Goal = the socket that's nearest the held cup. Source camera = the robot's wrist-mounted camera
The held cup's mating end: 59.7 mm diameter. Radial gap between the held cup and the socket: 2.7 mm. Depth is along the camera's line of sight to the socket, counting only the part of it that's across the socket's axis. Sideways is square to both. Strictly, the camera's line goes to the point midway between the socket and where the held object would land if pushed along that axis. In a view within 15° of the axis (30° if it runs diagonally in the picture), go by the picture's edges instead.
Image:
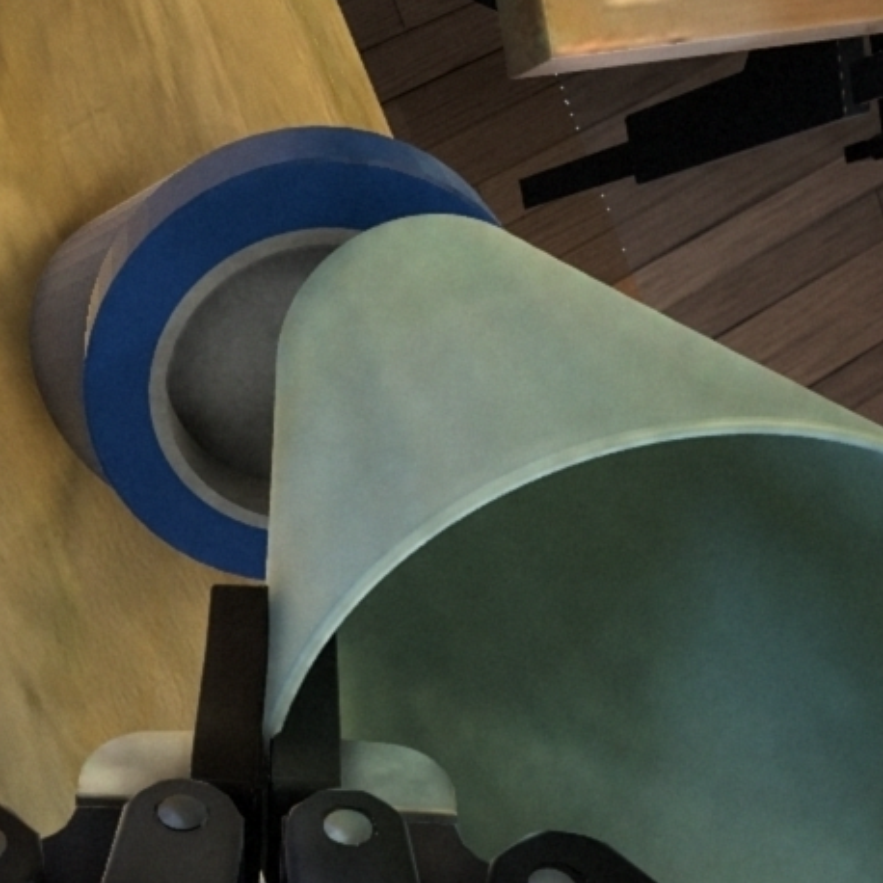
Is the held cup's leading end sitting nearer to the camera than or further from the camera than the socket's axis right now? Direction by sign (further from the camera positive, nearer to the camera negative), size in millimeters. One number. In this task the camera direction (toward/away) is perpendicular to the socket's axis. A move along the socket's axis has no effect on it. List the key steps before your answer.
Leading end at [419, 354], socket at [316, 390]
Gap along the axis ≈ 21.0 mm
Pushed straight in, it lands at [399, 312]
Its miss has a component of 42.3 px nearer to the camera
Scale that way ≈ 4.28 px/mm
Offset = 42.3 / 4.28 = 9.9 mm
Answer: -9.9
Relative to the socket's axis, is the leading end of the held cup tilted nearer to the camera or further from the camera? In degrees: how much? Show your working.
Leading end at [419, 354]
50 mm back along its center line: [482, 469]
If it were straight, that would be at [478, 480]
The difference has a component of 8.7 px nearer to the camera
At about 5.23 px/mm, that's 8.7 / 5.23 = 1.7 mm
Its tail end leans asin(1.7 / 50) = 2° that way, so its leading end points further from the camera
Answer: Further, 2°
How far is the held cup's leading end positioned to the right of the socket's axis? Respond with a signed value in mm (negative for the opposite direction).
21.8
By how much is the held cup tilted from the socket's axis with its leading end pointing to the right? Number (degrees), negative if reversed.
-1
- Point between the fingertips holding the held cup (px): [271, 647]
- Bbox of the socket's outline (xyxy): [165, 244, 468, 520]
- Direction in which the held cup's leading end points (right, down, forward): [-0.02, -0.49, 0.87]
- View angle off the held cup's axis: 25°
